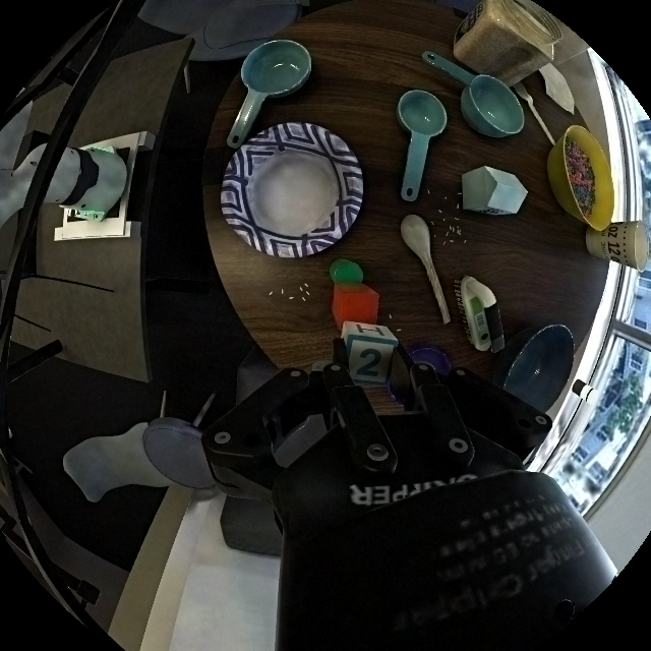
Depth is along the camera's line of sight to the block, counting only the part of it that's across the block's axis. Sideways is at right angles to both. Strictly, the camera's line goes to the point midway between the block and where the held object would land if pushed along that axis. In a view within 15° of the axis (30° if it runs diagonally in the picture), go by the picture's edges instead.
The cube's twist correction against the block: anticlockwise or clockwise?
The twist correction is anticlockwise.
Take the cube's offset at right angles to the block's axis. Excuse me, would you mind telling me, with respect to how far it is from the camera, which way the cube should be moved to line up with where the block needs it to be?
Nearer the camera
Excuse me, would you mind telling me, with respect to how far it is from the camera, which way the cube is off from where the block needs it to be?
Too far from the camera
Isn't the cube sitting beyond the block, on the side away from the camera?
Yes
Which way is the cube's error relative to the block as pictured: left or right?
Left
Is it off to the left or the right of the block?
left
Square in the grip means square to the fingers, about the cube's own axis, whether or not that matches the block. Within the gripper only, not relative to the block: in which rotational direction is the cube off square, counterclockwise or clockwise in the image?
Clockwise
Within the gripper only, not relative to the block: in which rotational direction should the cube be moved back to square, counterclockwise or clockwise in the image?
Counterclockwise
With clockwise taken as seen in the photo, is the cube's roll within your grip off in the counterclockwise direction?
No
